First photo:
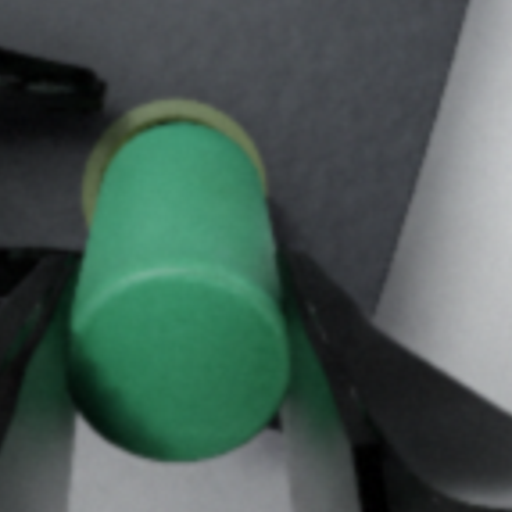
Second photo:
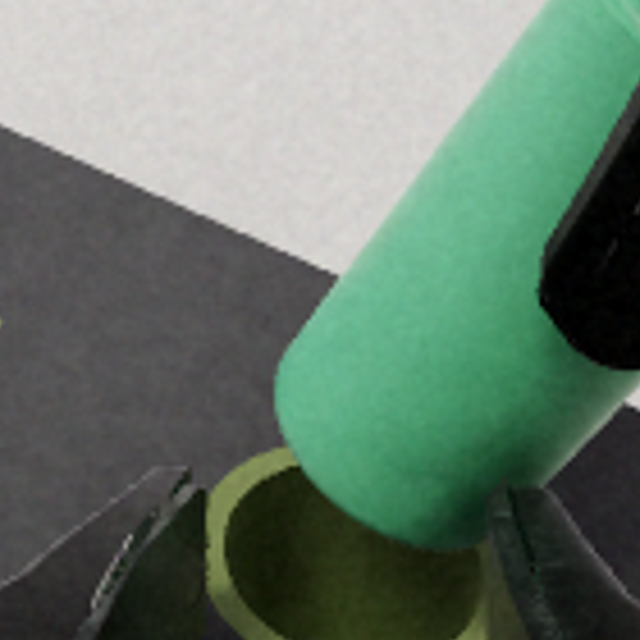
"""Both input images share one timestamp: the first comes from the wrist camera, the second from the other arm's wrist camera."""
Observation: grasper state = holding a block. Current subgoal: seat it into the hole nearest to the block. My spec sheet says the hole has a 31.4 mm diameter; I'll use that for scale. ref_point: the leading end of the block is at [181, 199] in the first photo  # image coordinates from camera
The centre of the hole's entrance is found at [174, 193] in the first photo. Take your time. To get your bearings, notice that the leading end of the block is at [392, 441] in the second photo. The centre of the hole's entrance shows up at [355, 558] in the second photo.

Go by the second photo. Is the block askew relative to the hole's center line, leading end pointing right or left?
left
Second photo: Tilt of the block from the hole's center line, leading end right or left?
left
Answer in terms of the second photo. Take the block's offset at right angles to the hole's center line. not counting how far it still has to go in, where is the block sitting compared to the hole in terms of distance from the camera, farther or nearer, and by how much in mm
farther, 1.5 mm
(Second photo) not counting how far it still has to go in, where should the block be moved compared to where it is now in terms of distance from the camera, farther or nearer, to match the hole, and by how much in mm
nearer, 1.5 mm
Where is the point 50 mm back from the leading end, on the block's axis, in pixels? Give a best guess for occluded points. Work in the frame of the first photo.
[179, 328]
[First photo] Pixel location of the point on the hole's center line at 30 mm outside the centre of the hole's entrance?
[172, 201]
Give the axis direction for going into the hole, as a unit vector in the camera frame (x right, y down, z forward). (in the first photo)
[0.03, 0.02, 1.00]
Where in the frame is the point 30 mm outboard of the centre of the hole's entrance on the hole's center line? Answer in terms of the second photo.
[410, 377]
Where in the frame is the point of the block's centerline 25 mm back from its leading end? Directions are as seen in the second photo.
[515, 295]
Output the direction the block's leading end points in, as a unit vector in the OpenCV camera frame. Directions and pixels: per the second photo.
[-0.51, 0.64, 0.57]
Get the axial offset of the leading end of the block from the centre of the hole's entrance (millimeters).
18.8 mm
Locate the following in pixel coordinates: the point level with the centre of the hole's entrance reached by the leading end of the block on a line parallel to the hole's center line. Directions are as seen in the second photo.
[359, 549]
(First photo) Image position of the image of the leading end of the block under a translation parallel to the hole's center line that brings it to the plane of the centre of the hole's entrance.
[181, 194]
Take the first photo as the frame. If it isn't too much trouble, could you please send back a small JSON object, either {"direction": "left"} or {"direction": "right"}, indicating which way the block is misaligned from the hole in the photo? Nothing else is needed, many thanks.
{"direction": "right"}
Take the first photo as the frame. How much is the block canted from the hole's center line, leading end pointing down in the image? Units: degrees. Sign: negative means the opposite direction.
-18
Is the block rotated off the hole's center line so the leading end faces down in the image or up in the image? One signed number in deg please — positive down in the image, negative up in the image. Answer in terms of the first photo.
-18
